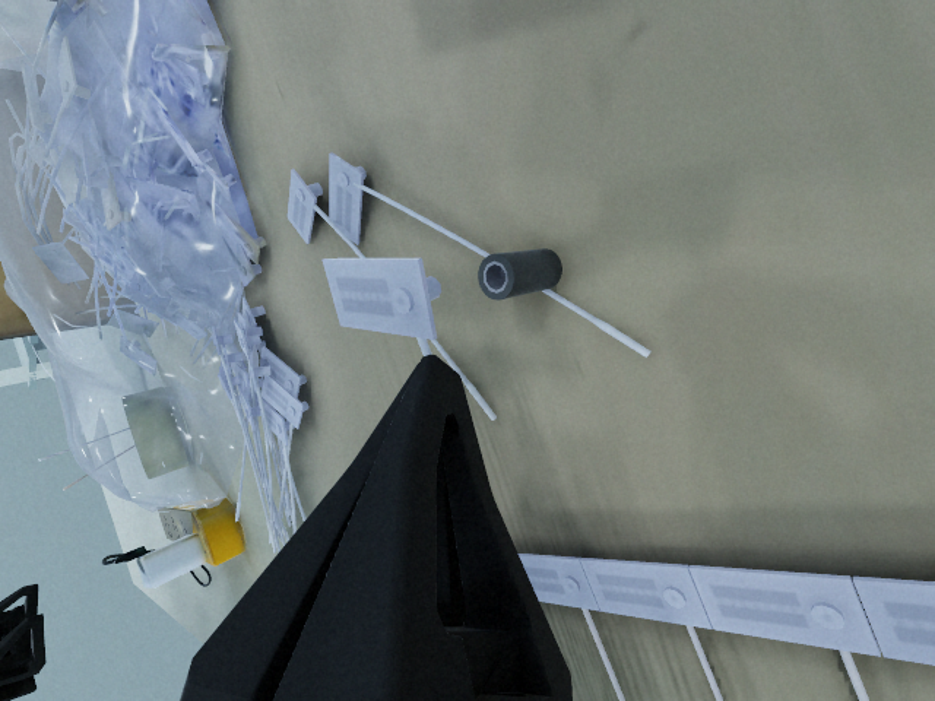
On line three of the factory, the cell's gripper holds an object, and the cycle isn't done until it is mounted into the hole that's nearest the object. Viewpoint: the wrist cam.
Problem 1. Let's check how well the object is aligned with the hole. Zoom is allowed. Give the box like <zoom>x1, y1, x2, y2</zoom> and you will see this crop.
<zoom>370, 180, 560, 370</zoom>
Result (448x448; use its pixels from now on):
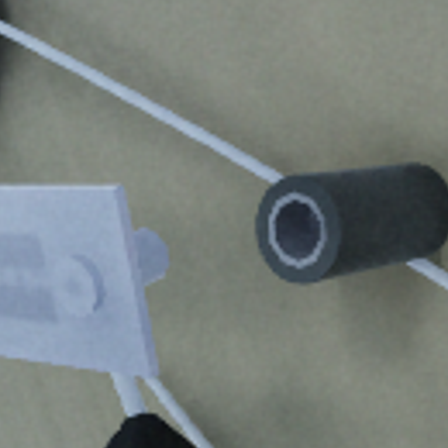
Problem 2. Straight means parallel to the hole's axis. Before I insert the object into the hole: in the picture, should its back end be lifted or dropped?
Lifted
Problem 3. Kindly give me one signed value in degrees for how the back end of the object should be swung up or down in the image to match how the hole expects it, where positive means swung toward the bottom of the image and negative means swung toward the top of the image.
-10°
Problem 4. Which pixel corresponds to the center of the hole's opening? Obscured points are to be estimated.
(296, 230)
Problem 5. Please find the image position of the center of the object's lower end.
(148, 254)
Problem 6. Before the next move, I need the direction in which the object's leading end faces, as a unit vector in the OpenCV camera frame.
[0.61, -0.39, 0.69]
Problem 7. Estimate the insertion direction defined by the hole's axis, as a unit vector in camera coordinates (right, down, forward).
[0.66, -0.22, 0.71]
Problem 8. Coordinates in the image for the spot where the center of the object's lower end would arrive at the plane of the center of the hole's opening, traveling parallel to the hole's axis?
(297, 230)
